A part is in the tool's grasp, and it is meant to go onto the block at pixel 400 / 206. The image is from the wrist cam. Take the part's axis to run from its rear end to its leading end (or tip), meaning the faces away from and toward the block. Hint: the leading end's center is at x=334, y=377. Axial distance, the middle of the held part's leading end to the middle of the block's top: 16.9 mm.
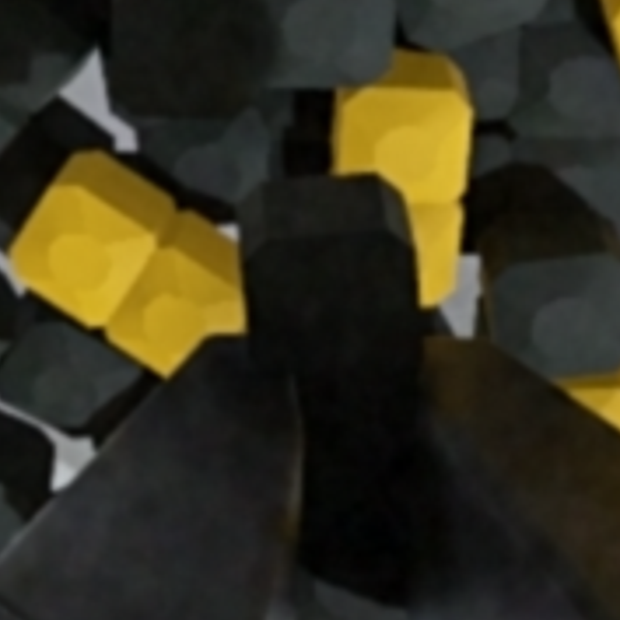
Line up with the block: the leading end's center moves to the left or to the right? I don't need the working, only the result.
right
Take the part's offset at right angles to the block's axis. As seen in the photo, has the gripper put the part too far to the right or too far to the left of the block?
It has put it too far to the left.
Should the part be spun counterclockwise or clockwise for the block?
Clockwise
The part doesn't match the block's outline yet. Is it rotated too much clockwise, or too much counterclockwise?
It's rotated too much counterclockwise.
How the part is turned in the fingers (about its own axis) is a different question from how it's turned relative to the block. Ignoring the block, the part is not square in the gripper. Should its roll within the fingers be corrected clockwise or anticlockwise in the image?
Clockwise
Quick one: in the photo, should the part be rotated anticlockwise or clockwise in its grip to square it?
It should be rotated clockwise in its grip.
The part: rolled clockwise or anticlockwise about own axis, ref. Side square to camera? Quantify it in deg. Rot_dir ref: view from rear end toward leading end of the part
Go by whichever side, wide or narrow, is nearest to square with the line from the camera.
3 degrees clockwise
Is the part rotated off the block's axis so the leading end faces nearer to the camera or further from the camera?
further
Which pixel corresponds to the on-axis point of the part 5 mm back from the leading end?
x=342, y=429
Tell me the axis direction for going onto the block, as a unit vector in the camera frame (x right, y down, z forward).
[0.03, -0.40, 0.92]
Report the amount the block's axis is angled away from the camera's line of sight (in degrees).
29
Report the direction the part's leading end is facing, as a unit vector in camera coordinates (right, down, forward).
[0.02, -0.35, 0.94]
